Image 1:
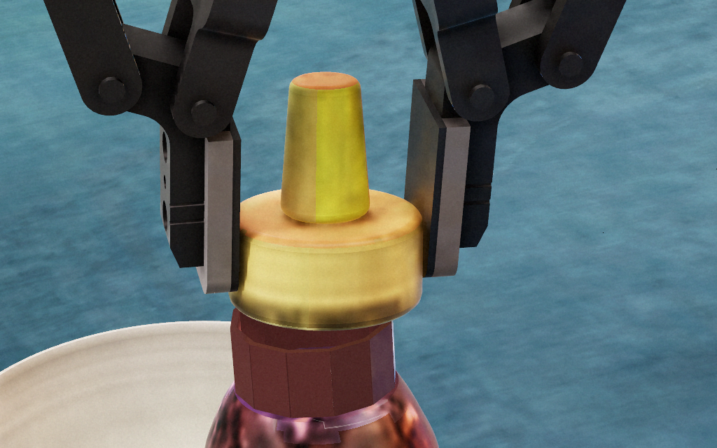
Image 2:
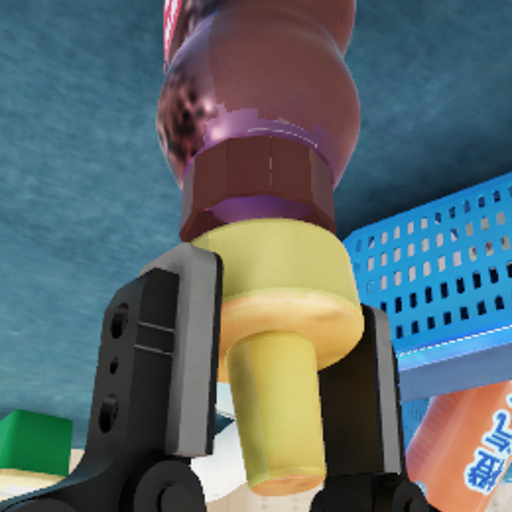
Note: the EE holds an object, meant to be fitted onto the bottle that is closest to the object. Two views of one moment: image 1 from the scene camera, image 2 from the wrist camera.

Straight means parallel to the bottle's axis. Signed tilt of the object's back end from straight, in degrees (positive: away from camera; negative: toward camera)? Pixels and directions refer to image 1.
+5°
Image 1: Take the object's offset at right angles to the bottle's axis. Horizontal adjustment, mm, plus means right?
-3 mm
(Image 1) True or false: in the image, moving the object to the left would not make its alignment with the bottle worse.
True
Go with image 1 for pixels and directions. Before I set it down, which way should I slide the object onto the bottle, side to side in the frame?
Left
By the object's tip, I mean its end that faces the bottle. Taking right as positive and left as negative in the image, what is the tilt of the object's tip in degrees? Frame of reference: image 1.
-4°
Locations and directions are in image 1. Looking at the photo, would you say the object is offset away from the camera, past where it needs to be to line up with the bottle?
No
